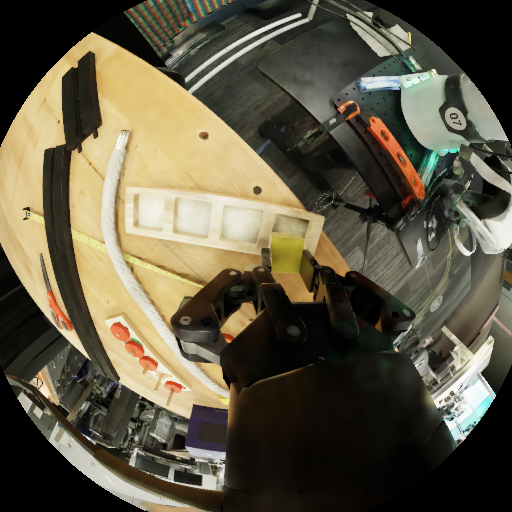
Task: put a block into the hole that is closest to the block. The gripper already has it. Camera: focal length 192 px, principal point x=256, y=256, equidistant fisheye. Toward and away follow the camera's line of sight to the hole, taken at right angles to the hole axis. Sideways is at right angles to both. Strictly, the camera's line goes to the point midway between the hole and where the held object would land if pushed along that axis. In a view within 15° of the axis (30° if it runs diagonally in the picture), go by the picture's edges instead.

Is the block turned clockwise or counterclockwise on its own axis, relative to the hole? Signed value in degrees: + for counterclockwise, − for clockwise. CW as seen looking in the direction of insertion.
7
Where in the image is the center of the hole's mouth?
x=290, y=235
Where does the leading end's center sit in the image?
x=283, y=249
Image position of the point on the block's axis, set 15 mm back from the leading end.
x=286, y=255
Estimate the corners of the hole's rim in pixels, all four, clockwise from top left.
x=275, y=212, x=313, y=221, x=303, y=255, x=267, y=249
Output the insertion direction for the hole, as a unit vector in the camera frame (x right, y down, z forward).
[-0.02, -0.38, 0.92]
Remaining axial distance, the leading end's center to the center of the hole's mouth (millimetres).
Unclear at this size: about 13 to 33 mm. A closer look would settle it.
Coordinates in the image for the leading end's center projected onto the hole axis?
x=294, y=240
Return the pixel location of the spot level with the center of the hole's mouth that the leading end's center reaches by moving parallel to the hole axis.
x=280, y=243
